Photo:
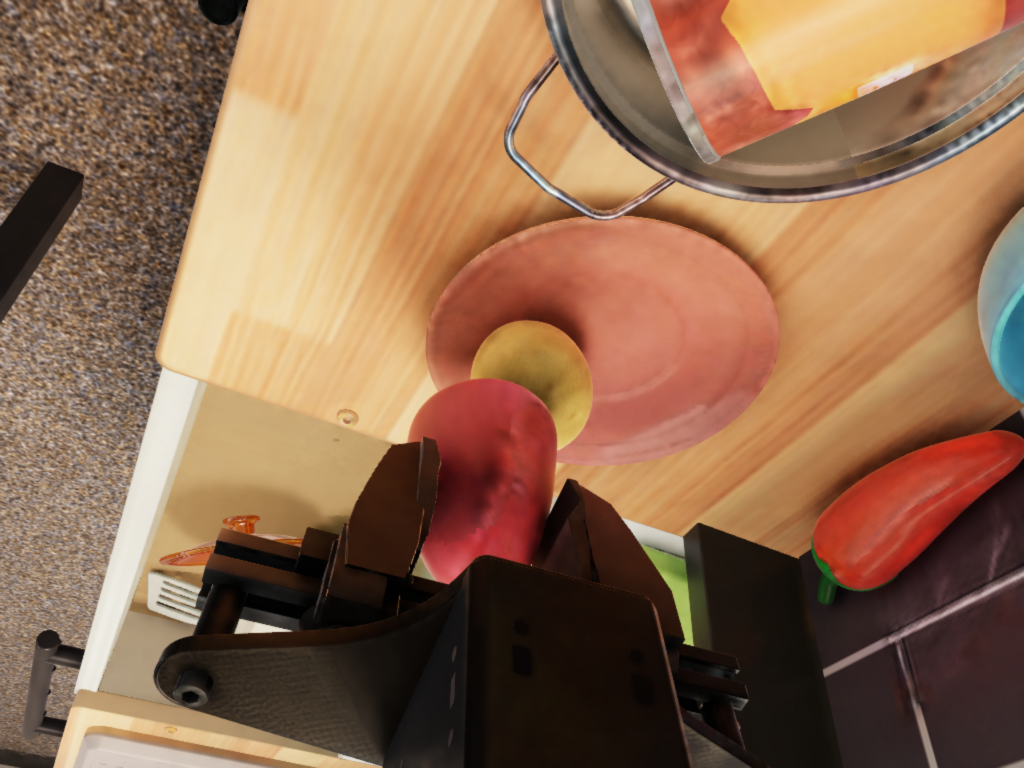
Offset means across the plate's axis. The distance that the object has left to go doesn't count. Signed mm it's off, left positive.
29.9 mm

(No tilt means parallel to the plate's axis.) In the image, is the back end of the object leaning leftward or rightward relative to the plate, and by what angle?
Rightward, 2°

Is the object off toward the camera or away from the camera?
toward the camera

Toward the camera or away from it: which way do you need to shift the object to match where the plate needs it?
Away

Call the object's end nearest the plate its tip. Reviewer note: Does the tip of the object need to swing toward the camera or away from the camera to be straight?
The tip needs to swing 10° toward the camera.

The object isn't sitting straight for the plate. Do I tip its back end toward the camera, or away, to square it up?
Away

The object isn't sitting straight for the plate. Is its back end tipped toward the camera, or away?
Toward
